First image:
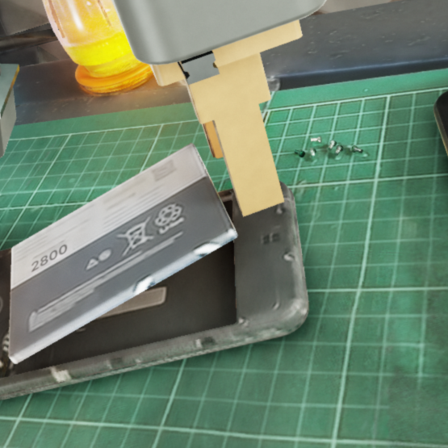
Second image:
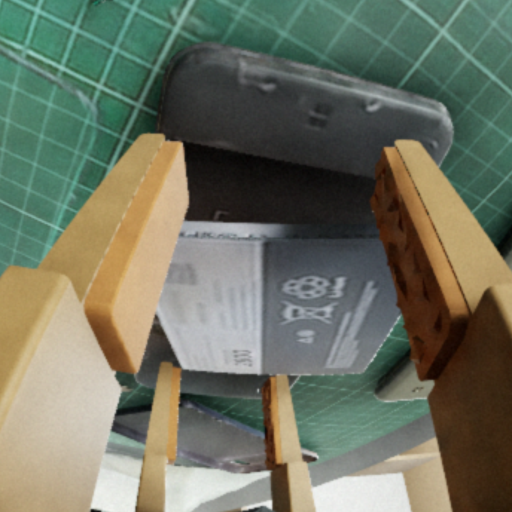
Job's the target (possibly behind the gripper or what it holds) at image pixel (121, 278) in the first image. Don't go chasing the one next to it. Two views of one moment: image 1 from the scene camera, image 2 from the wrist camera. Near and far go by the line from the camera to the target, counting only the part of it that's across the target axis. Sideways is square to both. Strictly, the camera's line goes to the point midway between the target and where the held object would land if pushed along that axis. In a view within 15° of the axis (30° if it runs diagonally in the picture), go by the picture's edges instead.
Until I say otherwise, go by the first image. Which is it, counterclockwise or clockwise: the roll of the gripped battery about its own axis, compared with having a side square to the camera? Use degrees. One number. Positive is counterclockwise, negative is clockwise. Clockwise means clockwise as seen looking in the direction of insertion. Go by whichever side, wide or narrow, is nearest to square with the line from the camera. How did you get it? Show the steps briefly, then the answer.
Across its leading end, its midline runs from (15, 304) to (218, 187)
Square to the camera, that would run from (18, 321) to (208, 175)
So it's rolled about 15° clockwise
Answer: -15

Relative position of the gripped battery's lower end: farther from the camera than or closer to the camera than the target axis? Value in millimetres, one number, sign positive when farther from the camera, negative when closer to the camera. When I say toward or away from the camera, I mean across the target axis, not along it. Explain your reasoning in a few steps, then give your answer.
The first image: leading end at (115, 246), target at (121, 278)
The second image: leading end at (277, 315), target at (260, 277)
Let g be the gap along the axis, d the offset away from the first image's camera, and s the offset to the right in the first image
s ≈ 3.5 mm
In the first image it looks 9.8 mm out along the axis: 0.77 g + 0.63 d - 0.01 s = 9.8
In the second image it looks 3.6 mm across the axis (right is positive): -0.99 d - 0.14 s = 3.6
Solving: g = 16.2 mm, d = -4.1 mm
Answer: -4.1

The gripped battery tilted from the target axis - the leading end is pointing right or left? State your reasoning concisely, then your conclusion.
Leading end at (115, 246)
10 mm back along its center line: (99, 225)
If it were straight, that would be at (103, 224)
The difference has a component of 3.6 px left
At about 3.17 px/mm, that's 3.6 / 3.17 = 1.1 mm
Its tail end leans asin(1.1 / 10) = 6° that way, so its leading end points right
Answer: Right

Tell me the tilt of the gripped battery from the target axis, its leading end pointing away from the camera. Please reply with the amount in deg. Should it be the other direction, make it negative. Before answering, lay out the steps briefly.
Leading end at (115, 246)
10 mm back along its center line: (99, 225)
If it were straight, that would be at (103, 224)
The difference has a component of 1.9 px farther from the camera
At about 1.81 px/mm, that's 1.9 / 1.81 = 1.0 mm
Its tail end leans asin(1.0 / 10) = 6° that way, so its leading end points closer to the camera
Answer: -6

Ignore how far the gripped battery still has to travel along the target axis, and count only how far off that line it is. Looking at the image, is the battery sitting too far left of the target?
No

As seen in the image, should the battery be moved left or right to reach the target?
Left

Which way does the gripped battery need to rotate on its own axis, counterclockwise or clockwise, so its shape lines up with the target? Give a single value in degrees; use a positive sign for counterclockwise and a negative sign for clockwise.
-14

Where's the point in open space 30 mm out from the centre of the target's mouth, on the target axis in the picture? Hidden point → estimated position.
(85, 214)

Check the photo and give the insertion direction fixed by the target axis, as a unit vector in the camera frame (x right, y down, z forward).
[0.34, 0.79, 0.50]

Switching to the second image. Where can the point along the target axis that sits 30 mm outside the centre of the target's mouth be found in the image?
(267, 372)

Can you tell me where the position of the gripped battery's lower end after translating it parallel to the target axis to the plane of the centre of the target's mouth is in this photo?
(273, 267)

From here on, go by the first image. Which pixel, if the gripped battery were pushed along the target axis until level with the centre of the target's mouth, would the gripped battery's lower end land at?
(134, 280)

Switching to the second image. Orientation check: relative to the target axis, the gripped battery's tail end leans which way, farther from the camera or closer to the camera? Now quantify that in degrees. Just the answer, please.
7 deg farther

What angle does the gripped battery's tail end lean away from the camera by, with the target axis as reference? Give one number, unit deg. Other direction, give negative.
7
